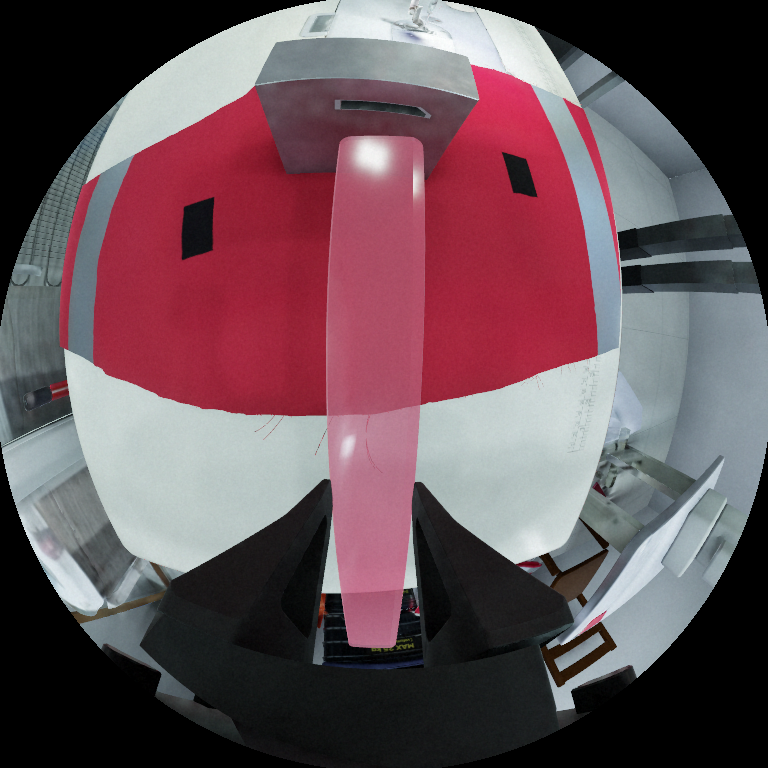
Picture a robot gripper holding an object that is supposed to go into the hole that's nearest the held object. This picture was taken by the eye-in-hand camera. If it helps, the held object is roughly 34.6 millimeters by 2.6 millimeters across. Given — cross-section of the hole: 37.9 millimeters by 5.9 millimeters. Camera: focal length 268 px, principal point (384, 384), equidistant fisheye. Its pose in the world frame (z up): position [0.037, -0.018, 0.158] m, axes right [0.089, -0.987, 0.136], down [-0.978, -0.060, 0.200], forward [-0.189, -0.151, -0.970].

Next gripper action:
Turn the object 8° clockwise, as seen from its back end. Move the object 3.2 mm to the near side. Then push it straight in.

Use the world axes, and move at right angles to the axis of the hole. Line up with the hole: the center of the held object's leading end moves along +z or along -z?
+z

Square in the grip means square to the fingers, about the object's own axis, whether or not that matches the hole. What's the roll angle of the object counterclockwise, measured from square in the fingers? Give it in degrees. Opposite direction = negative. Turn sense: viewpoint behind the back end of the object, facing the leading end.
+1

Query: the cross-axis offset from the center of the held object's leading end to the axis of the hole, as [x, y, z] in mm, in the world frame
[0.0, 0.0, 3.3]

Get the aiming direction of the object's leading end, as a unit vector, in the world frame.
[1.00, 0.06, -0.02]
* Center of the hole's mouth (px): (384, 107)
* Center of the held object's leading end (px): (381, 137)
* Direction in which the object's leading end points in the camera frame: [0.03, -0.98, -0.18]
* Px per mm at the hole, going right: 2.3
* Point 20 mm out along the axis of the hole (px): (382, 135)
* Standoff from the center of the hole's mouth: 18.3 mm
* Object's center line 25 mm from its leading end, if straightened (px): (379, 181)
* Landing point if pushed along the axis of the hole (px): (382, 111)
